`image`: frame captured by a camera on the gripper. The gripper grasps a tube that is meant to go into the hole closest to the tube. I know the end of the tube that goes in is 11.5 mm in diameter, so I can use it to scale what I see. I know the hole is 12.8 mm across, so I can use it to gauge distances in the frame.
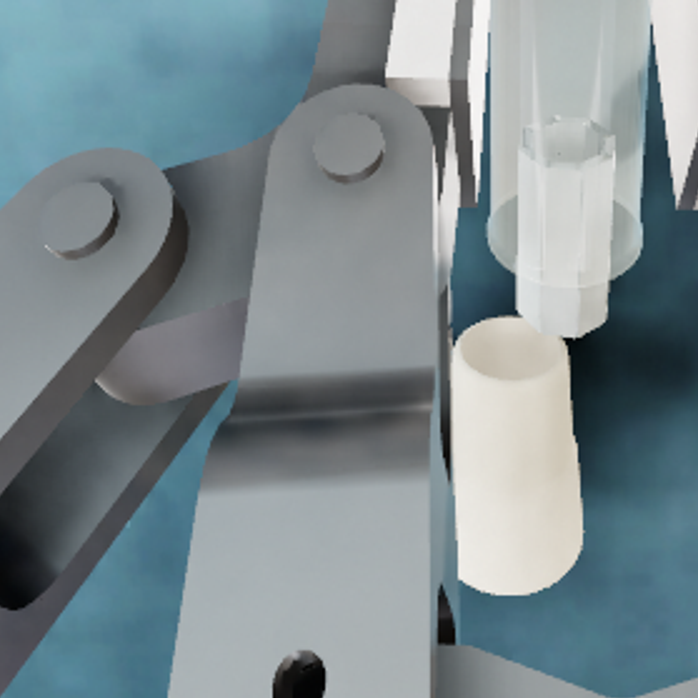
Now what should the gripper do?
Tilt the tube's tail end 10° away from the camera, pivoting on its leading end. Shift the tube 7 mm left and 4 mm toward the camera. Then push it straight in.
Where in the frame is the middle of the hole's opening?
(510, 347)
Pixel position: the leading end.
(563, 303)
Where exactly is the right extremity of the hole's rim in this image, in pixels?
(561, 349)
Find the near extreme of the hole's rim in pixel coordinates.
(508, 380)
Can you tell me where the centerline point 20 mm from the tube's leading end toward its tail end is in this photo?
(566, 172)
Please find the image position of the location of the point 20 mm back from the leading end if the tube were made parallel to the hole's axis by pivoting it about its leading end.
(566, 158)
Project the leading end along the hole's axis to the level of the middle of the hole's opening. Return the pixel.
(562, 330)
